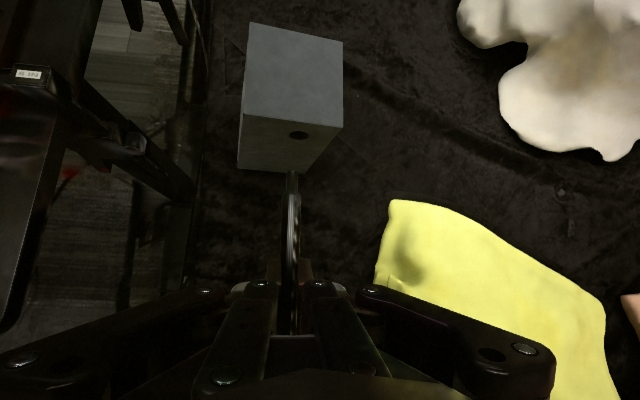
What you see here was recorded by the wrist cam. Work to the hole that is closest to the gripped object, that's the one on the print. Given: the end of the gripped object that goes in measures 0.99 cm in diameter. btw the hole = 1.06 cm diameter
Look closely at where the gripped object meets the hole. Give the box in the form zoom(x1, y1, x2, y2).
zoom(230, 110, 360, 240)
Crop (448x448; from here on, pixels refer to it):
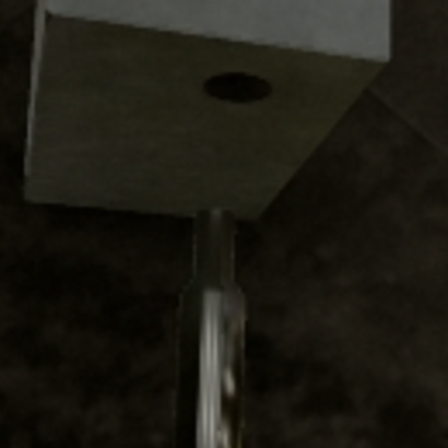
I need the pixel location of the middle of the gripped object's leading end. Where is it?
(215, 213)
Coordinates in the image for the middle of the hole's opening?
(237, 88)
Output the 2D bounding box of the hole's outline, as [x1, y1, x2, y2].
[202, 73, 272, 102]
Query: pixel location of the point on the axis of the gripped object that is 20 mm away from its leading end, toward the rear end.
(210, 344)
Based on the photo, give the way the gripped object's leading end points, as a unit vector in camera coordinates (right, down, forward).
[0.02, -0.99, 0.15]
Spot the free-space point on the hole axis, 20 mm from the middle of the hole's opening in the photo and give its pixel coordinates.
(234, 212)
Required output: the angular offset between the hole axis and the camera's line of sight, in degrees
66
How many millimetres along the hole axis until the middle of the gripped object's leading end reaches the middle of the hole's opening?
19.4 mm
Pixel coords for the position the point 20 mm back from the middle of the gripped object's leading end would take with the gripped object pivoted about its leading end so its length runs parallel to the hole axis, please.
(211, 343)
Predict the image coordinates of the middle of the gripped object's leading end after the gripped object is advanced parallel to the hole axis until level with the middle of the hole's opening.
(219, 94)
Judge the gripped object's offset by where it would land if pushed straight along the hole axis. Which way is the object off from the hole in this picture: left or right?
left
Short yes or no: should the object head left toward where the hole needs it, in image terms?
No
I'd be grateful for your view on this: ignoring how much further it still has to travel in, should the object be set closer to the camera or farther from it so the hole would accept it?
closer
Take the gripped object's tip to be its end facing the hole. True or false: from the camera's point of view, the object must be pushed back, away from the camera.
False
